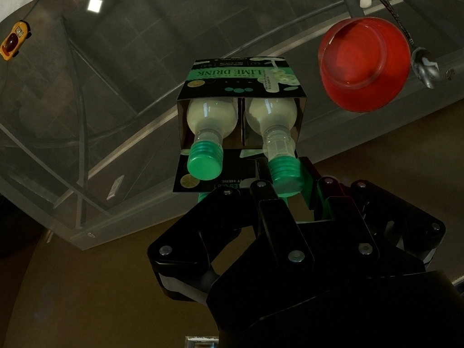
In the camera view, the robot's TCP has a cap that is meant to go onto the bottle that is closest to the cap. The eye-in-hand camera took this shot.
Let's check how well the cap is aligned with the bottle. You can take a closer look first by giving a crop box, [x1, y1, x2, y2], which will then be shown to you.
[240, 120, 340, 220]
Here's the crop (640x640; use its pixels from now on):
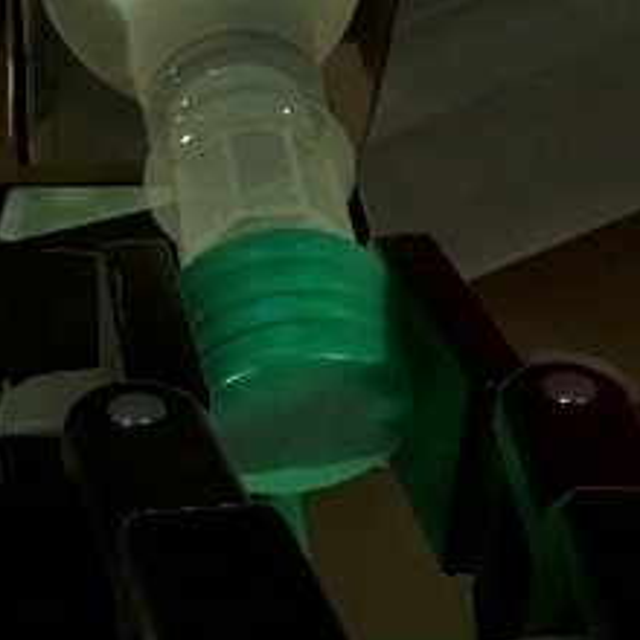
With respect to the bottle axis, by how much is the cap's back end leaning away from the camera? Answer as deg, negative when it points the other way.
7
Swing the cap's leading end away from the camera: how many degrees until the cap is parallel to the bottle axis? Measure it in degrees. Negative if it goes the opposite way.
7
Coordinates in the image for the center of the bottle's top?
(269, 271)
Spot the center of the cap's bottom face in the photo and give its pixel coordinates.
(274, 301)
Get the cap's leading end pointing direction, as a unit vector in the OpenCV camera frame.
[0.00, -0.79, 0.61]
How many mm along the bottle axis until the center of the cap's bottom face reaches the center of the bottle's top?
5 mm
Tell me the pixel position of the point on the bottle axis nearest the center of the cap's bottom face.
(275, 300)
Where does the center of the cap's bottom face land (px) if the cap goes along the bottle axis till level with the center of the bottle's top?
(268, 272)
